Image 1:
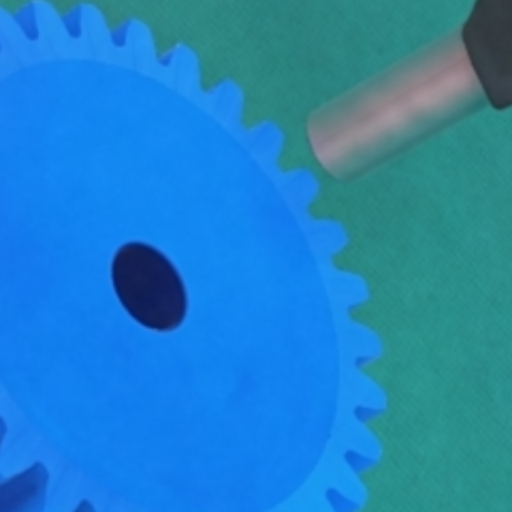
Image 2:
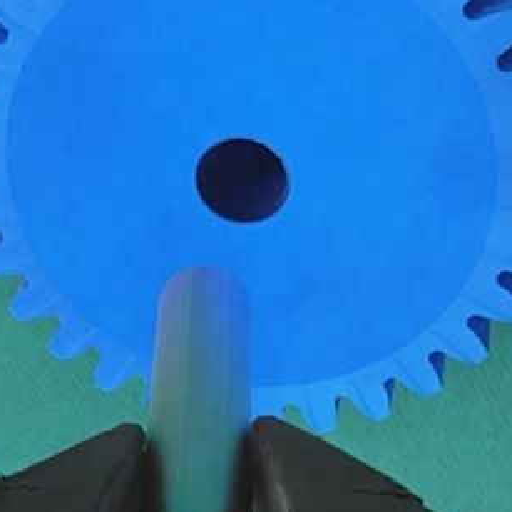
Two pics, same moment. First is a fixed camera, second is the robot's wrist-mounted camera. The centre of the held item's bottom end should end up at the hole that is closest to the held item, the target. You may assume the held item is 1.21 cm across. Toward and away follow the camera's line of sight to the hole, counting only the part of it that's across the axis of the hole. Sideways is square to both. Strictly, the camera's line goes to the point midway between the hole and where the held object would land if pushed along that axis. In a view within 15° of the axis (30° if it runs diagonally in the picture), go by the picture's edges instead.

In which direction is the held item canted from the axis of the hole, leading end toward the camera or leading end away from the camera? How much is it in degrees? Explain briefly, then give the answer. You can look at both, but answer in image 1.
Leading end at [332, 148]
20 mm back along its center line: [438, 86]
If it were straight, that would be at [426, 87]
The difference has a component of 12.4 px away from the camera
At about 4.17 px/mm, that's 12.4 / 4.17 = 3.0 mm
Its back end leans asin(3.0 / 20) = 9° that way, so its leading end points toward the camera
Answer: Toward, 9°
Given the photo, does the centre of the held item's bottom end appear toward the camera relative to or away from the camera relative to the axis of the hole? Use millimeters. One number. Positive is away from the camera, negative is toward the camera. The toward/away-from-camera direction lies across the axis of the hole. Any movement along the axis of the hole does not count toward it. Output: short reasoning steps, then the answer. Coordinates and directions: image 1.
Image 1: leading end at [332, 148], hole at [150, 286]
Image 2: leading end at [205, 303], hole at [242, 181]
Let g be the gap along the axis, d the offset away from image 1's camera, and s the offset downward in image 1
s ≈ -2.7 mm
In image 1 it looks 32.9 mm out along the axis: 0.75 g + 0.66 d = 32.9
In image 2 it looks 0.7 mm across the axis (right is positive): 0.88 d + 0.47 s = 0.7
Solving: g = 41.9 mm, d = 2.2 mm
Answer: 2.2
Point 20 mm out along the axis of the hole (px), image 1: [235, 231]
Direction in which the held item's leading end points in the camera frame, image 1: [-0.75, 0.42, 0.51]
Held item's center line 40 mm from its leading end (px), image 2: [196, 499]
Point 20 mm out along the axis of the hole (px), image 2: [220, 243]
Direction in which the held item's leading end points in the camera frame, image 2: [0.08, -0.56, 0.82]
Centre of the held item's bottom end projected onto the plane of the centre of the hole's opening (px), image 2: [253, 164]
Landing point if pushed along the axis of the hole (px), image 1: [149, 265]
